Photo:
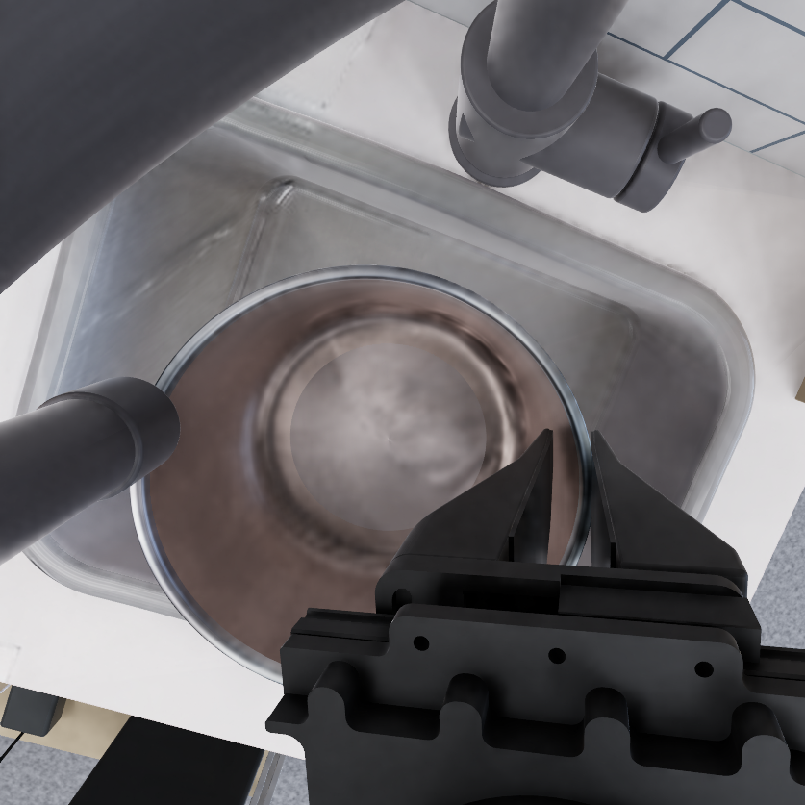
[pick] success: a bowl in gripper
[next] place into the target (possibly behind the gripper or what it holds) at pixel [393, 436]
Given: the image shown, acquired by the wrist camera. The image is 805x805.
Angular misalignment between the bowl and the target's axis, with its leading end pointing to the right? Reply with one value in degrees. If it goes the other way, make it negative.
1

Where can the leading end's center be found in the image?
(390,438)

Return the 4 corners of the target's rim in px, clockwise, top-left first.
(142,82), (762,330), (592,715), (6,547)

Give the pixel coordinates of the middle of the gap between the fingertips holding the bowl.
(573,449)

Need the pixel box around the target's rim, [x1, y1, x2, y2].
[6, 82, 762, 715]

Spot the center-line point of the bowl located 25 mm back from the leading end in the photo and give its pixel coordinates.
(381,463)

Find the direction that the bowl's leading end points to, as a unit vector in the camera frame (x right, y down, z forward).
[-0.07, -0.16, 0.98]

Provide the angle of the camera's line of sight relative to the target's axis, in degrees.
18

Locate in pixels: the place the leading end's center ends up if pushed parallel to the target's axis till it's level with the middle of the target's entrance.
(391,436)
